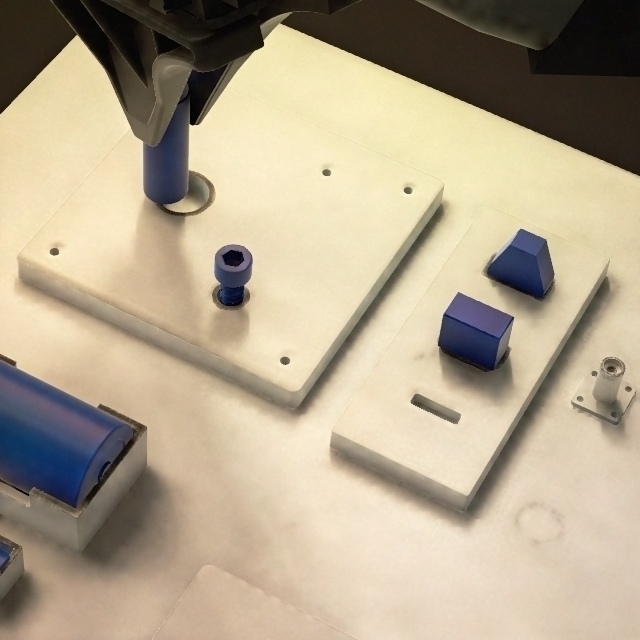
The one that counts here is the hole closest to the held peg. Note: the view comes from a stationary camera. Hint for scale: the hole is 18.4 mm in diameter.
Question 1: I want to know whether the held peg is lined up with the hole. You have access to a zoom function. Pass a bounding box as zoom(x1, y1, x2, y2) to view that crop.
zoom(90, 80, 240, 230)
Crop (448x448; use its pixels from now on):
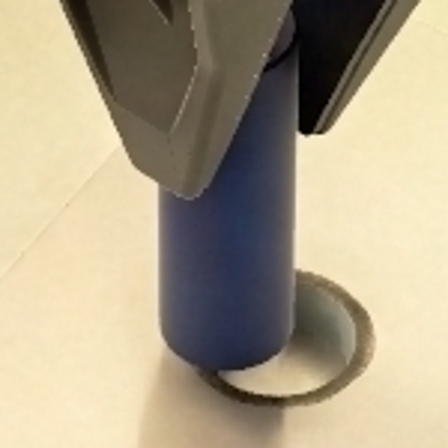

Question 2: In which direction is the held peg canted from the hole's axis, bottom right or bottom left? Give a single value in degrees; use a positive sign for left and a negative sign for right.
0.0

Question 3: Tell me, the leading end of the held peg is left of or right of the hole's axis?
Left

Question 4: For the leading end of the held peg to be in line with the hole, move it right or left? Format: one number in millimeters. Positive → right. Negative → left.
6.0

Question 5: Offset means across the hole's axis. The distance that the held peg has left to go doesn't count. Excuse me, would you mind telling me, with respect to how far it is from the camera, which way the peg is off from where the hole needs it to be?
Too near the camera

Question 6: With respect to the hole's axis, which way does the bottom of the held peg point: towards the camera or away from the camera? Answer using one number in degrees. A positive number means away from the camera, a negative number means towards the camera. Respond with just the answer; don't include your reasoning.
0.7

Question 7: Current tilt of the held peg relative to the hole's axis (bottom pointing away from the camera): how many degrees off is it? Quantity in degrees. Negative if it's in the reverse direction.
0.7

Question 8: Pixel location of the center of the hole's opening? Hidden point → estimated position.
[277, 337]

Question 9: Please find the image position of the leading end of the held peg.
[226, 324]

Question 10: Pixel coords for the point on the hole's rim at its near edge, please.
[277, 396]

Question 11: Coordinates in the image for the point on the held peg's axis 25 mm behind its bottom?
[227, 176]

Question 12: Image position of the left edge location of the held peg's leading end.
[158, 322]

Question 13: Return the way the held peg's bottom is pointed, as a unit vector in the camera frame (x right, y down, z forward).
[-0.07, 0.61, 0.79]

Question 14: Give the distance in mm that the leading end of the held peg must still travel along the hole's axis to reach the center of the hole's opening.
4.8 mm

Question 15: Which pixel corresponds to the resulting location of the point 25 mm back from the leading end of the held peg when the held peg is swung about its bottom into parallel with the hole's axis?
[226, 174]

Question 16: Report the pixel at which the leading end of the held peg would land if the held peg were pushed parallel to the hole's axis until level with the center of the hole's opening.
[225, 351]

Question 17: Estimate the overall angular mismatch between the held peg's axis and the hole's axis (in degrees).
0.7°
